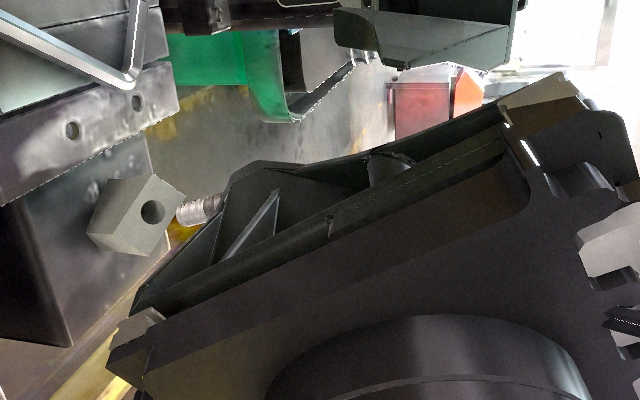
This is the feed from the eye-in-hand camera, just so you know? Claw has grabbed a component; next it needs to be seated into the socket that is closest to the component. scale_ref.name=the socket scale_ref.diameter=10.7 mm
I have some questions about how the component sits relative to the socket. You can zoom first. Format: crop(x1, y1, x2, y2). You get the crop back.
crop(110, 150, 230, 270)
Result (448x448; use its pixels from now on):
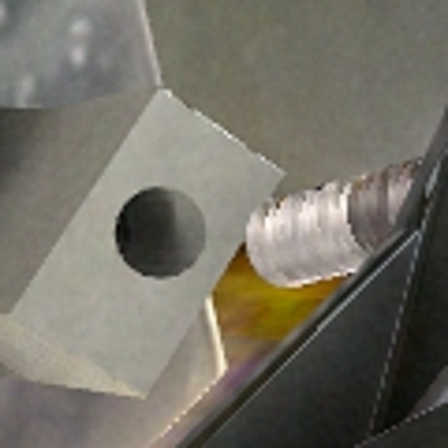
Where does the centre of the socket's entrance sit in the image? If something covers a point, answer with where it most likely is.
(161, 232)
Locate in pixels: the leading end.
(277, 244)
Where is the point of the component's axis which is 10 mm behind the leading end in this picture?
(336, 228)
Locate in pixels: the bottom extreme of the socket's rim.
(162, 279)
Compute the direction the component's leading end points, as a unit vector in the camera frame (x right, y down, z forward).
[-0.79, 0.19, 0.58]
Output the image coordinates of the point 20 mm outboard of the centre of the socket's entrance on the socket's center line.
(227, 229)
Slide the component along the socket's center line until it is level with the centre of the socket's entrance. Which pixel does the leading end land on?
(204, 246)
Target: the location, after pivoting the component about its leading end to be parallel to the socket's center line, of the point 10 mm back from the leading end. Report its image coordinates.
(316, 243)
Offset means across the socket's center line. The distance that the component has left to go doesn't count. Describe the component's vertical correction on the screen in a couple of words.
Move it up
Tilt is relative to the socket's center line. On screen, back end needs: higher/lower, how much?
Lower, 9°
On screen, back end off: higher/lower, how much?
Higher, 9°
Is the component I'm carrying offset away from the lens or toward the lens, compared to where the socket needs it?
It's offset away from the lens.
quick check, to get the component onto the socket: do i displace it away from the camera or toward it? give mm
toward the camera, 5.1 mm
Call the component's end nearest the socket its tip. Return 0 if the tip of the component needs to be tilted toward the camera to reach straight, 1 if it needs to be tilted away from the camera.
1
